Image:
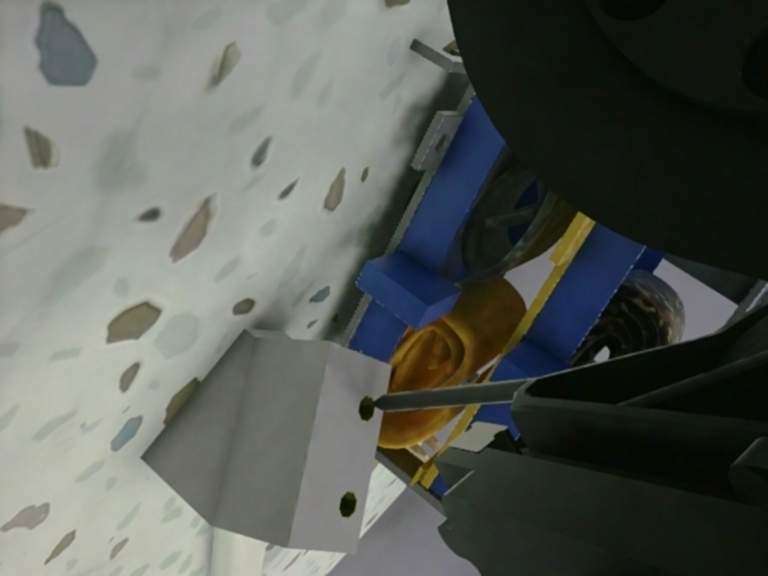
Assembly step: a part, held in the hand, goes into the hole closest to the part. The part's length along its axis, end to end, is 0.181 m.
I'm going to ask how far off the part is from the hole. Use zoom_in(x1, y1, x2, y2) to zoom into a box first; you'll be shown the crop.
zoom_in(340, 340, 470, 470)
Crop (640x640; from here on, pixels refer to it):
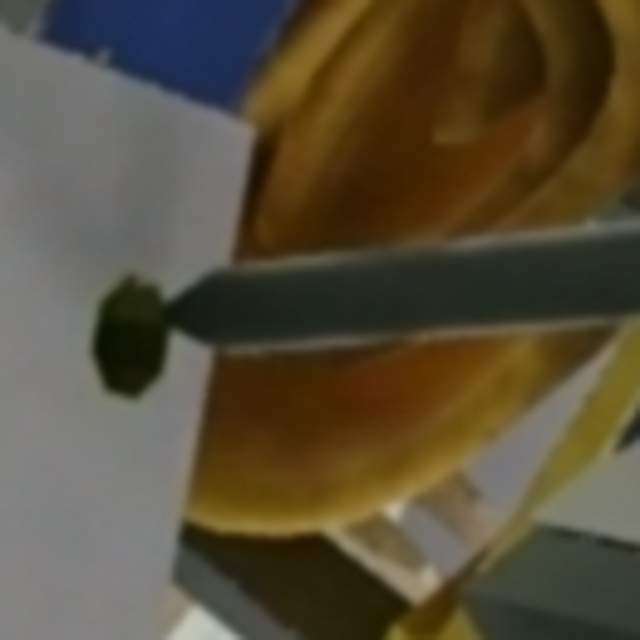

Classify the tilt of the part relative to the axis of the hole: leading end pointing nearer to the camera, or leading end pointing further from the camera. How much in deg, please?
16 degrees further

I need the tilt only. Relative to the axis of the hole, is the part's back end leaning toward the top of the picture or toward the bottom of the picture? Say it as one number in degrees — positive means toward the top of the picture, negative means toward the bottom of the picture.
7

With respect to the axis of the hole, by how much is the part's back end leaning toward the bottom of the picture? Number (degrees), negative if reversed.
-7
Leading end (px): (170, 314)
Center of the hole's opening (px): (132, 337)
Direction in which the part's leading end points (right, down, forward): [-0.58, 0.17, 0.79]
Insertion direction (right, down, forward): [-0.77, 0.01, 0.63]
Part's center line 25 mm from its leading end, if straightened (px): (436, 345)
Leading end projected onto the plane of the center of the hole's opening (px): (133, 310)
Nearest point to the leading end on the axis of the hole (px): (169, 342)
